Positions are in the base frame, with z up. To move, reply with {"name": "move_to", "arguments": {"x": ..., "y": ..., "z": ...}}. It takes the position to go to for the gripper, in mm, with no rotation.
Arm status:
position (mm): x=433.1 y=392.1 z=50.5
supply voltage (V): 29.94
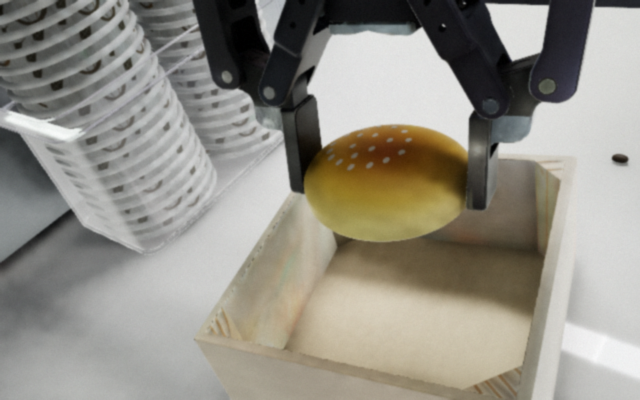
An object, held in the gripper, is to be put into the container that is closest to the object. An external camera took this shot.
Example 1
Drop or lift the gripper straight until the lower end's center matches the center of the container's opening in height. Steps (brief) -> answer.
Now at x=433.1 y=392.1 z=50.5
Move by x=0.0 y=0.0 z=-25.8
x: 433.1 + 0.0 = 433.1
y: 392.1 + 0.0 = 392.1
z: 50.5 - 25.8 = 24.7
Final answer: {"name": "move_to", "arguments": {"x": 433.1, "y": 392.1, "z": 24.7}}
